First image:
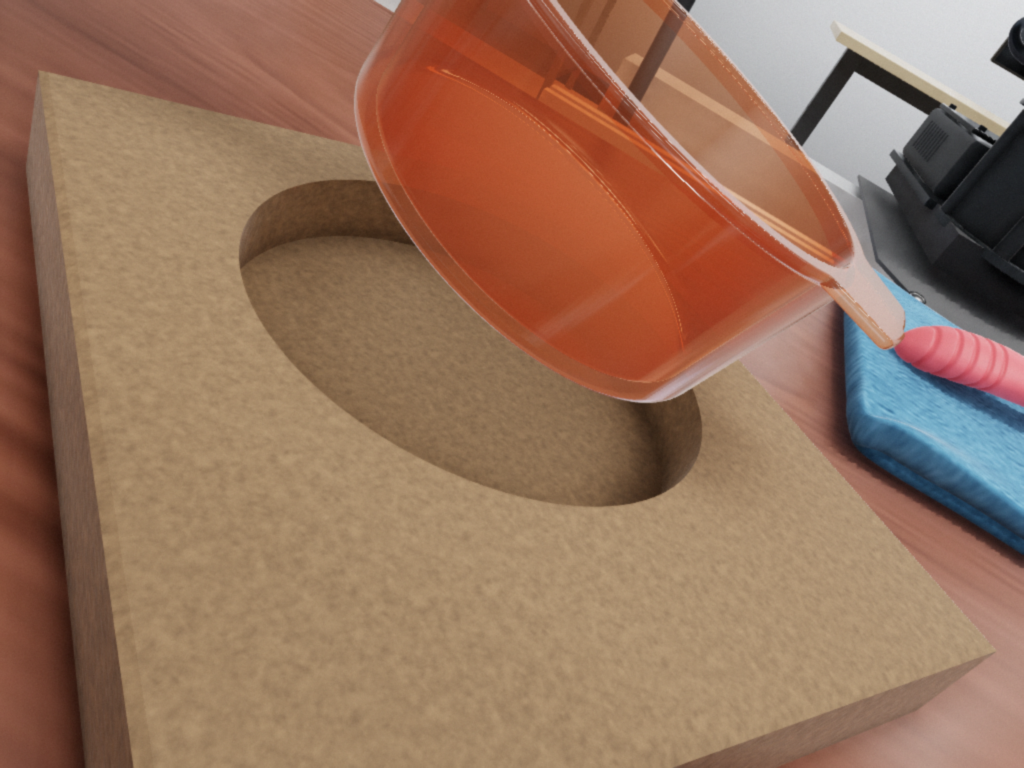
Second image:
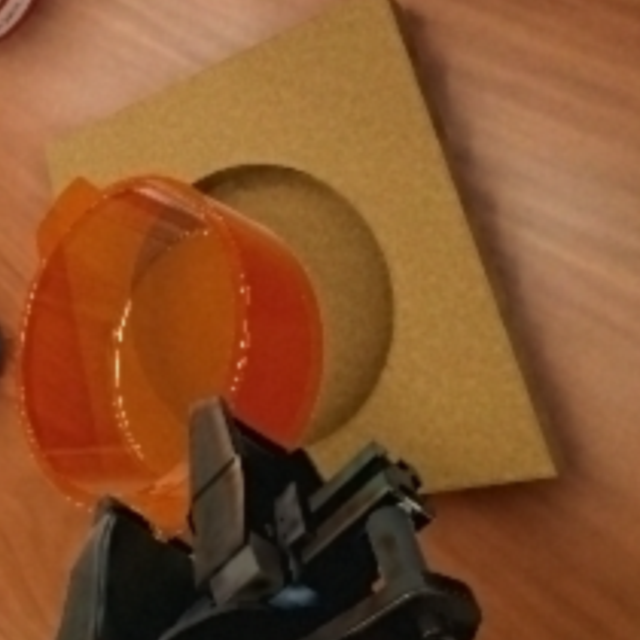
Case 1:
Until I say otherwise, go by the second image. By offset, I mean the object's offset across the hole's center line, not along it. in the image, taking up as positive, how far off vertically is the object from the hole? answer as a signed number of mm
-14.6 mm
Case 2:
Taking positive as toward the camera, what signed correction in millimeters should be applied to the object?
+7.0 mm
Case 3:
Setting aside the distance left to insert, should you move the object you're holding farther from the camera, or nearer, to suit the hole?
Nearer
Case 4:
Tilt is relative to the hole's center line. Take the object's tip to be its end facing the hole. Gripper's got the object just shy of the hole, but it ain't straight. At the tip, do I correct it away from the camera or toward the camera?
Away
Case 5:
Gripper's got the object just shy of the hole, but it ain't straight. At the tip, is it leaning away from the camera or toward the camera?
Toward
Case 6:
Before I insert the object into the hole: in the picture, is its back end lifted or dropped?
Lifted
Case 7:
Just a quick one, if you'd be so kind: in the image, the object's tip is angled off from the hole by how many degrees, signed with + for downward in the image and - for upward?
+9.6°
